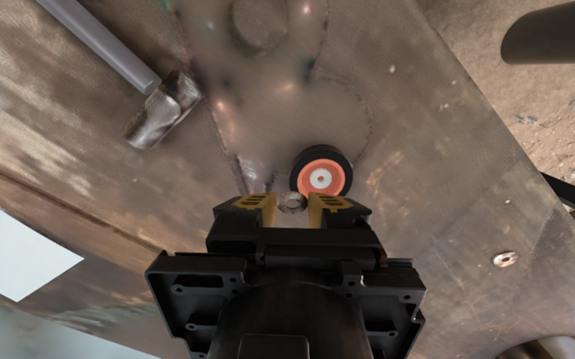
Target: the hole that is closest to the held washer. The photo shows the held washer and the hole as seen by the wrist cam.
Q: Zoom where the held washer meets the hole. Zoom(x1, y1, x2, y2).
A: zoom(240, 80, 390, 230)
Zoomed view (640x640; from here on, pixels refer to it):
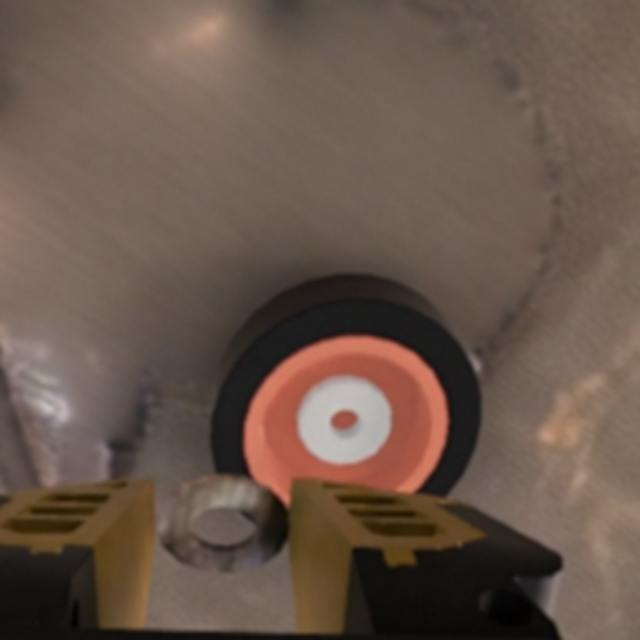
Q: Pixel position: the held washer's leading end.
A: (223, 522)
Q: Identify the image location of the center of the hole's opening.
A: (345, 435)
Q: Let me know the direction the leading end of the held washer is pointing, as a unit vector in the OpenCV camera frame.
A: [0.03, -0.65, 0.76]
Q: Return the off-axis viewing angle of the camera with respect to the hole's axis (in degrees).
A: 30°
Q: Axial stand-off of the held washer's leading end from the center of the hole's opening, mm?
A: 50.5 mm
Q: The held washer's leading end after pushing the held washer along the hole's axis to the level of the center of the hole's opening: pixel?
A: (225, 405)
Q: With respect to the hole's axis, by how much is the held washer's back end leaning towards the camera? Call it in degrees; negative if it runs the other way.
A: -12
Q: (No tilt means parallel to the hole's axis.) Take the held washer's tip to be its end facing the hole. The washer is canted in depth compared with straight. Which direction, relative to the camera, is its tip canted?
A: Toward the camera
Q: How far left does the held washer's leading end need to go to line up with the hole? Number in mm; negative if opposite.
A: -28.9
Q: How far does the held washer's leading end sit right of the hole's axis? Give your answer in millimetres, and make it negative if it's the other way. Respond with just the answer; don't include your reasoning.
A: -28.9
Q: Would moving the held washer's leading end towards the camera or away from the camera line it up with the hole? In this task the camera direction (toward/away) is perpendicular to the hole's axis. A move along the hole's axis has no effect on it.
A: Away
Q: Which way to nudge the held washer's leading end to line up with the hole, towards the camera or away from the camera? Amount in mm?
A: Away, 12.5 mm
